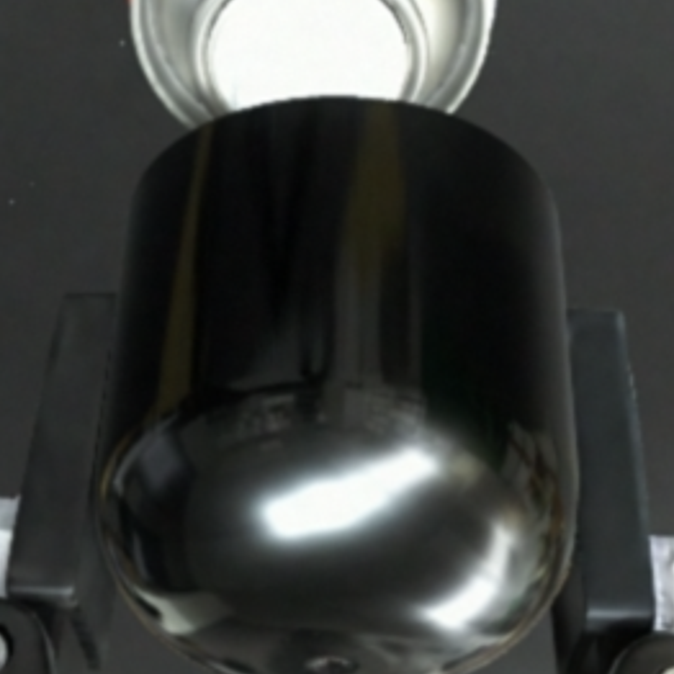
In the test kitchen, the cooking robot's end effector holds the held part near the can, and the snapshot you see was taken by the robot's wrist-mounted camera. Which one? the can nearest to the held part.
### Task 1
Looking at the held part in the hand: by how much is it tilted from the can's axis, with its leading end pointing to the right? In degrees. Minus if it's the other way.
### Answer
-1

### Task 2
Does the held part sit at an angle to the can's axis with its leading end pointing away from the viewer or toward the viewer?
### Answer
toward

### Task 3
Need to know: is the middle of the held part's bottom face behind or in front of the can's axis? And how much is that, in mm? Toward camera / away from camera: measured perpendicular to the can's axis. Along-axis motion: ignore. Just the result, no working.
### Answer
behind, 10.6 mm

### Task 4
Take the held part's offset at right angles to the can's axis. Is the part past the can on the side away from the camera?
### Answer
Yes

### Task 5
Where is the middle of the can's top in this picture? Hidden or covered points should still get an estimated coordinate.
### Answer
(302, 119)

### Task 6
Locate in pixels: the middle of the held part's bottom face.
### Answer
(339, 242)

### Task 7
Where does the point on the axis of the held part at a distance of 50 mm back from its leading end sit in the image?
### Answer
(332, 642)

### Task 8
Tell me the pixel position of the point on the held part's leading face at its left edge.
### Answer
(126, 234)

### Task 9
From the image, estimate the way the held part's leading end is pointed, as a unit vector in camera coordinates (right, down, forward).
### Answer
[0.05, -0.80, 0.60]

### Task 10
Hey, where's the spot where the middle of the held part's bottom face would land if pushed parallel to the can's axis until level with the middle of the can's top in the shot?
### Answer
(341, 189)

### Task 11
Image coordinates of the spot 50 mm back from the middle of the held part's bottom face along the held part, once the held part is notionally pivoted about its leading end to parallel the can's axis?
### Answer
(330, 582)
